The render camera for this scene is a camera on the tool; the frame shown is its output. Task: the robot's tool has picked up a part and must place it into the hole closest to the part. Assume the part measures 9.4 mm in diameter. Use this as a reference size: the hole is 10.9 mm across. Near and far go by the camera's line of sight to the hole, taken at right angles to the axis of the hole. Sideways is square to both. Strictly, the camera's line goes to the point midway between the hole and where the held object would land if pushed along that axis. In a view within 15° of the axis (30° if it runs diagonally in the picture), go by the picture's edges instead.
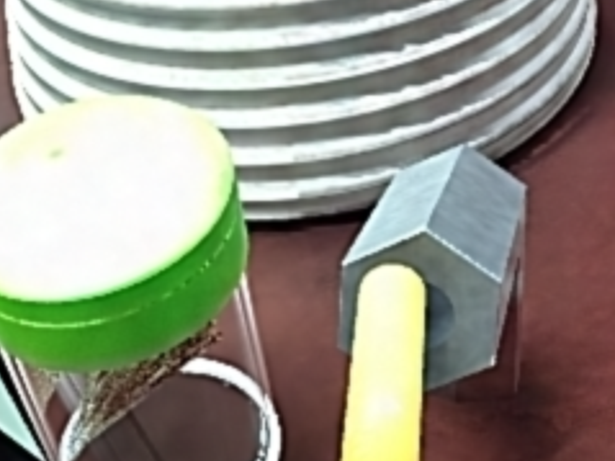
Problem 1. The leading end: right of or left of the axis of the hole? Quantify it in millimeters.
left, 4.7 mm

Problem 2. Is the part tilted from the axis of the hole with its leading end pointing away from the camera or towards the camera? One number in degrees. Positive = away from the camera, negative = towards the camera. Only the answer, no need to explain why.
-9

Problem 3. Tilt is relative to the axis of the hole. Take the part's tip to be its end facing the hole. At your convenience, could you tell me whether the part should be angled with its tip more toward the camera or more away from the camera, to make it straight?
Away

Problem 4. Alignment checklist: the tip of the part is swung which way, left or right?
left

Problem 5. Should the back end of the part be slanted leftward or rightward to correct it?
It should be slanted leftward.

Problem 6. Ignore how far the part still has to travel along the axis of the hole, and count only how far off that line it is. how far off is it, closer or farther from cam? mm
closer, 3.0 mm

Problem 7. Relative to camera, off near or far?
Near
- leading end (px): (392, 293)
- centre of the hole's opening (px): (418, 315)
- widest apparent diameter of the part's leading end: 65 px
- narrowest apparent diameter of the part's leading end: 54 px
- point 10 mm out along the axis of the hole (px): (407, 341)
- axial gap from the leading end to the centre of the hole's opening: 2.9 mm
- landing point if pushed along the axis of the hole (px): (396, 286)
